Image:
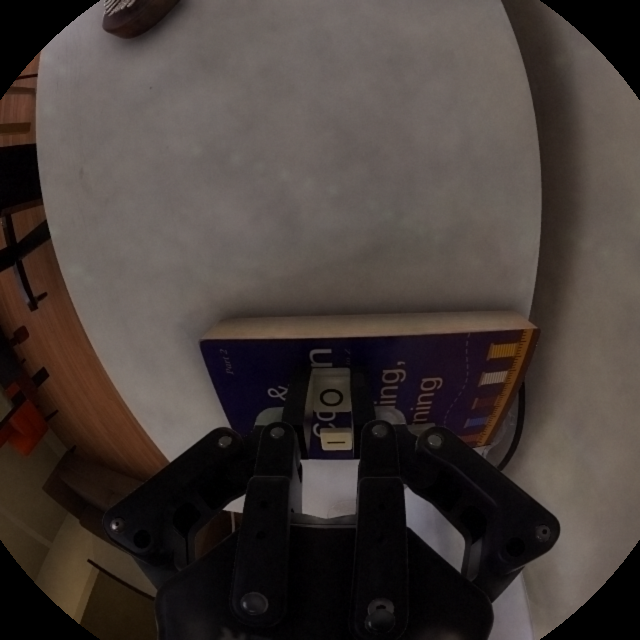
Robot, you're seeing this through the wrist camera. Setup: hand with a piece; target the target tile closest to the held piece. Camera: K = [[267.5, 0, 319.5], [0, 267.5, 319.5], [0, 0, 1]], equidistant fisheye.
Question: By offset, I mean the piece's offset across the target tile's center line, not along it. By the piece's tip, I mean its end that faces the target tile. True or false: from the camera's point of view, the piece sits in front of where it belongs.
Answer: False
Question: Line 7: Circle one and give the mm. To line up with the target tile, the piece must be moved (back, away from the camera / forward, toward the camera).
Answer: Forward, toward the camera, 2.0 mm
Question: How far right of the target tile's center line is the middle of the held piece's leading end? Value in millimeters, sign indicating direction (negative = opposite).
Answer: 0.3
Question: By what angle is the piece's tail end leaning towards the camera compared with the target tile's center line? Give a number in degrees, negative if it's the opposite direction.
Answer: 10
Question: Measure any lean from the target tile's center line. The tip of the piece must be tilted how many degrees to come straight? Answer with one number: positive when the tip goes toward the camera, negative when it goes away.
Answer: +10°
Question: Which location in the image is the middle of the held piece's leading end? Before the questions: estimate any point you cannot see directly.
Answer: (331, 393)
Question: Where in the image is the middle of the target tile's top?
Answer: (331, 387)
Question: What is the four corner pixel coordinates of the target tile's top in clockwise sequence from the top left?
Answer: (310, 373), (350, 372), (350, 400), (314, 401)
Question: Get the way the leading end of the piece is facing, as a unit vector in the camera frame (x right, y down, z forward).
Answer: [0.07, -0.31, 0.95]
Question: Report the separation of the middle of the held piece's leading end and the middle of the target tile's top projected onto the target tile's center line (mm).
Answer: 1.9 mm
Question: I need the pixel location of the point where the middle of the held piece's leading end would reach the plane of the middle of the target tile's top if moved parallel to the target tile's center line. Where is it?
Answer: (331, 390)
